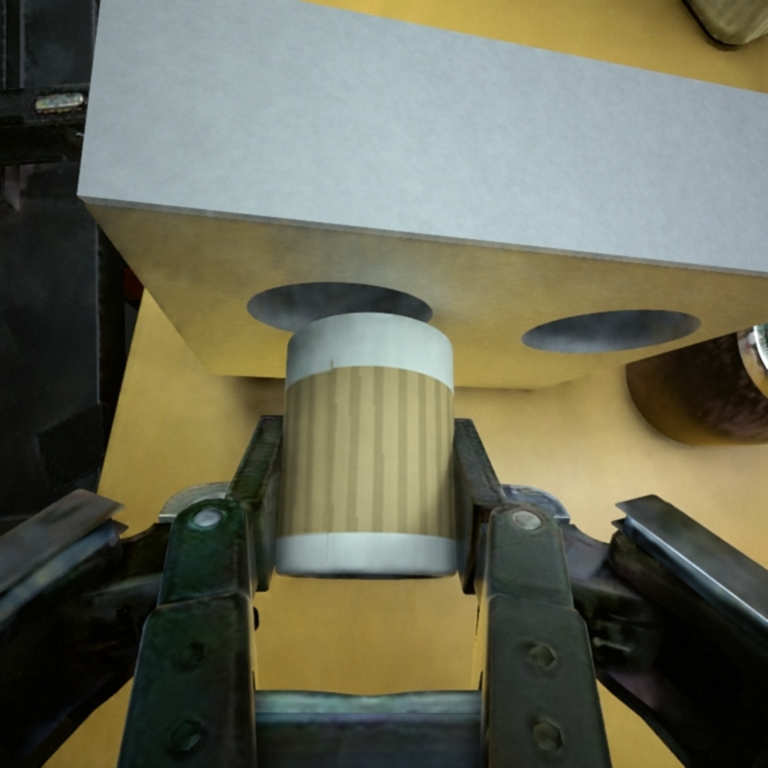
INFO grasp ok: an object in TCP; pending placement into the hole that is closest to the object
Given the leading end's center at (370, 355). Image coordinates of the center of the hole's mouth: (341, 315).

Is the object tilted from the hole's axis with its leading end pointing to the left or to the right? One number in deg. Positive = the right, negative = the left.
0

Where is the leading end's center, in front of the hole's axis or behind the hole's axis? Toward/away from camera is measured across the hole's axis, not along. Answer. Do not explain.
Behind

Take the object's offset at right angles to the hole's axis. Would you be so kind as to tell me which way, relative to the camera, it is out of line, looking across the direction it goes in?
Away from the camera

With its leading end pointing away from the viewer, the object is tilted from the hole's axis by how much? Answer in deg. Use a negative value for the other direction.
14

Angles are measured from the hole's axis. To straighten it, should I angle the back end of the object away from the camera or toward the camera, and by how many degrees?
Away from the camera, 14 degrees
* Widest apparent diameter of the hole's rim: 186 px
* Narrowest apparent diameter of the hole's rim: 56 px
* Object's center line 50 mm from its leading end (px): (366, 557)
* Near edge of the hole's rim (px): (338, 282)
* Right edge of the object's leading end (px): (451, 357)
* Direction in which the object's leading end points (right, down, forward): [0.01, -0.92, 0.39]
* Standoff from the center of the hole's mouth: 7.3 mm
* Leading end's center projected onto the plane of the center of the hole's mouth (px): (370, 328)
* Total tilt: 14°
